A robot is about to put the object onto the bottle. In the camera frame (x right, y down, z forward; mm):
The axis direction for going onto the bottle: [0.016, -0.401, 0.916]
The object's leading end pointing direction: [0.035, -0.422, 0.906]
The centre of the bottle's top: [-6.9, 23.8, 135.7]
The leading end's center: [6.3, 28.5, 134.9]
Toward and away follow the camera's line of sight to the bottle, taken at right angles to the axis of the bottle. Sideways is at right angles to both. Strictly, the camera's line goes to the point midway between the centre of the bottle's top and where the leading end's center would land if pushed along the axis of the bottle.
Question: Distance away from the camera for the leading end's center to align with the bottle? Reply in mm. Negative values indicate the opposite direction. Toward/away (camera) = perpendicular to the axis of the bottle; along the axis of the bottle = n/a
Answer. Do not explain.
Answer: -4
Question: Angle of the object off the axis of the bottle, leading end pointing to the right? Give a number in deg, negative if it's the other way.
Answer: 1
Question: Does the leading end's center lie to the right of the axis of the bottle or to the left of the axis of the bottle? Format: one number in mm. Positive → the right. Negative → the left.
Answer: 13
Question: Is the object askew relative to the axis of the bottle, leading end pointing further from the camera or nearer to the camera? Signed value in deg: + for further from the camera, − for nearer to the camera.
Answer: -1
